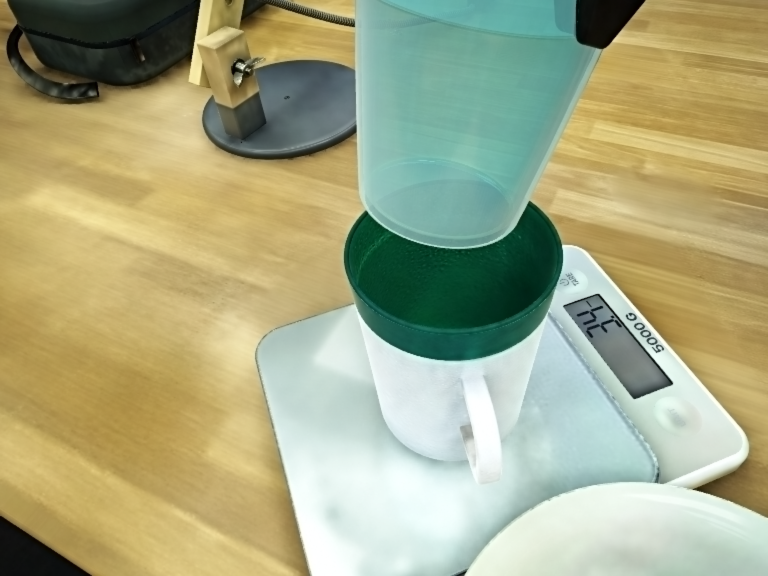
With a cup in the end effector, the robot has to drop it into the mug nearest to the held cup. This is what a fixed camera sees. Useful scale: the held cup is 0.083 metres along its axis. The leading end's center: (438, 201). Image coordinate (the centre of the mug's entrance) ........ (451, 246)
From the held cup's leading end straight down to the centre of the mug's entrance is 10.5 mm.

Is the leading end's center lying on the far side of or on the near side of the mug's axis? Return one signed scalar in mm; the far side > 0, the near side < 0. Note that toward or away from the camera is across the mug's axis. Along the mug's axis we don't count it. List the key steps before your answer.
Leading end at (438, 201), mug at (451, 246)
Gap along the axis ≈ 10.5 mm
Pushed straight in, it lands at (438, 224)
Its miss has a component of 21.9 px to the far side
Scale that way ≈ 1.95 px/mm
Offset = 21.9 / 1.95 = 11.2 mm
So: +11.2
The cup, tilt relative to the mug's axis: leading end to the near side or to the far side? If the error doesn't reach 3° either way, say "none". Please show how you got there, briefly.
If it were straight, the cup would be seen about 50° from end-on
It's seen about 58° from end-on
Its rear end leans 58 - 50 = 8° to the far side, so its leading end points to the near side
So: Near side
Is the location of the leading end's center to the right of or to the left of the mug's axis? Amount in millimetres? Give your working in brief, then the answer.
Leading end at (438, 201), mug at (451, 246)
Gap along the axis ≈ 10.5 mm
Pushed straight in, it lands at (438, 224)
Its miss has a component of 12.4 px left
Scale that way ≈ 2.86 px/mm
Offset = 12.4 / 2.86 = 4.3 mm
So: Left, 4.3 mm
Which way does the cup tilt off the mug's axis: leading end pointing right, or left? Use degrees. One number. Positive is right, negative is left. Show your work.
Leading end at (438, 201)
50 mm back along its center line: (470, 55)
If it were straight, that would be at (437, 64)
The difference has a component of 33.2 px right
At about 3.54 px/mm, that's 33.2 / 3.54 = 9.4 mm
Its rear end leans asin(9.4 / 50) = 11° that way, so its leading end points left
So: -11
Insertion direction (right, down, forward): [0.08, 0.66, 0.74]
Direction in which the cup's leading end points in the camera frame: [-0.12, 0.75, 0.65]
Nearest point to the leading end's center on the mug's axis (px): (451, 223)
